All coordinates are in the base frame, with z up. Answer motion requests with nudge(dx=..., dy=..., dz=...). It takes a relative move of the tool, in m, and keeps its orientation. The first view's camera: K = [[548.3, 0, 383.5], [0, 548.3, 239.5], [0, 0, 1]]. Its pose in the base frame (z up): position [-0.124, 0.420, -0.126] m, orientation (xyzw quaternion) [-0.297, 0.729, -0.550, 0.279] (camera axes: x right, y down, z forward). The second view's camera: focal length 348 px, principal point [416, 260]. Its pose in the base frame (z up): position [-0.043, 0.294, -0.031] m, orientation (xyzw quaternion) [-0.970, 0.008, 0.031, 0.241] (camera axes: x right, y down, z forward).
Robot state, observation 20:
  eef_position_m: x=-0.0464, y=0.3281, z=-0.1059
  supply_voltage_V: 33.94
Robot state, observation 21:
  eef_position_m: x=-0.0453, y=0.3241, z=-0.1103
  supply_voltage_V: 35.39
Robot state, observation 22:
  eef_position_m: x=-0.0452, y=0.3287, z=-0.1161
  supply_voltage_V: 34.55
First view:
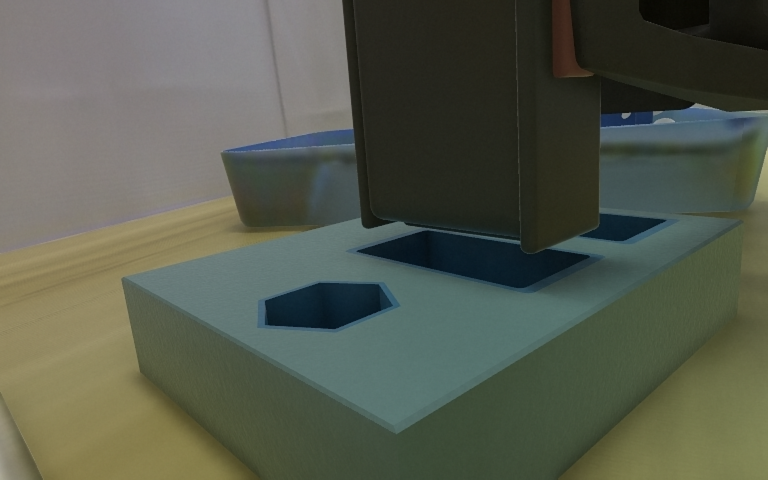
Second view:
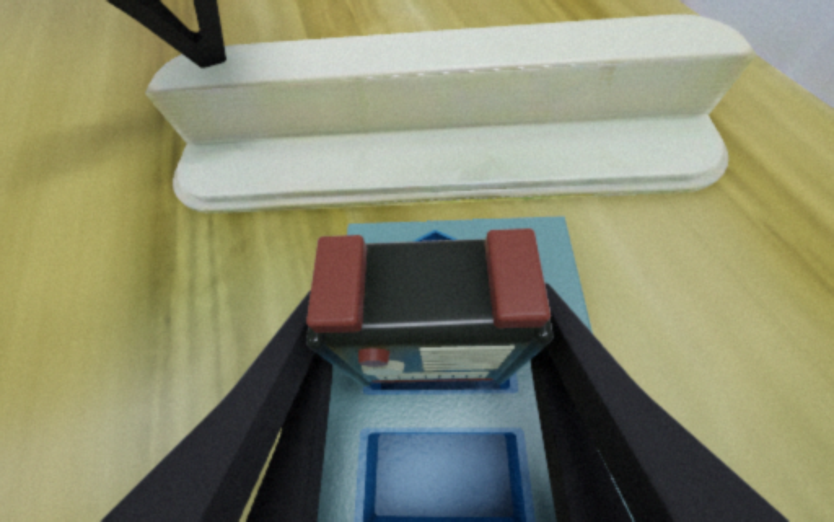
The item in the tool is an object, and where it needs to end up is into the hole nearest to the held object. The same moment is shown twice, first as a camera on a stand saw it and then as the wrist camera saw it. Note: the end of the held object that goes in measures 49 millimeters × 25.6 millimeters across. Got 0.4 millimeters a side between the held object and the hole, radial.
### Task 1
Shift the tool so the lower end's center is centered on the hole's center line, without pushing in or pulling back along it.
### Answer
nudge(dx=0.0026, dy=-0.0001, dz=0.0000)
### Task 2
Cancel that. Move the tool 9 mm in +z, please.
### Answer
nudge(dx=0.0000, dy=0.0000, dz=0.0090)
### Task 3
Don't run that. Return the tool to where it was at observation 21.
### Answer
nudge(dx=-0.0001, dy=-0.0046, dz=0.0058)
